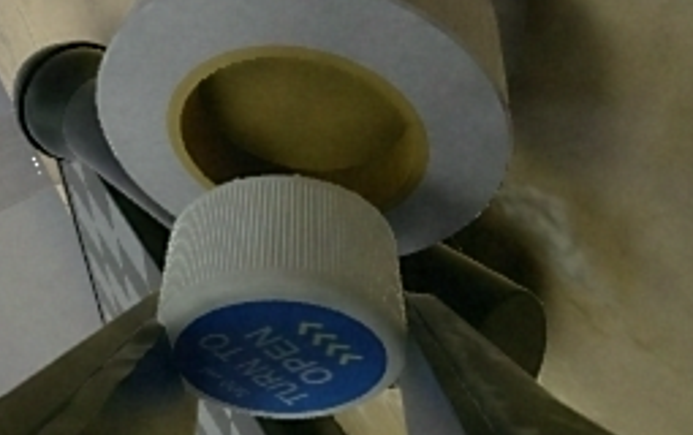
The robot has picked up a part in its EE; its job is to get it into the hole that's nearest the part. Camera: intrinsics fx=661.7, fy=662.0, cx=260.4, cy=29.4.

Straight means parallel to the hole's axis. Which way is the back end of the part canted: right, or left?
It's canted right.

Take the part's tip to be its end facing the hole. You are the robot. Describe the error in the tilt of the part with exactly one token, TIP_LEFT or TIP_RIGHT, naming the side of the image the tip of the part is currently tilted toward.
TIP_LEFT

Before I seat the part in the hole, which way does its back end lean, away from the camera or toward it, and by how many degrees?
Toward the camera, by 4 degrees.

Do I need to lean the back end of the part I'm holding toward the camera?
No.

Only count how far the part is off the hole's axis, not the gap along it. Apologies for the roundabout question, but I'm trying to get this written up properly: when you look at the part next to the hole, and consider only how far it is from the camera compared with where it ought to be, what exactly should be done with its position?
Move it closer to the camera

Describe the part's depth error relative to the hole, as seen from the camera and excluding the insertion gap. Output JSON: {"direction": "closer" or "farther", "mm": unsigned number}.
{"direction": "farther", "mm": 11.7}
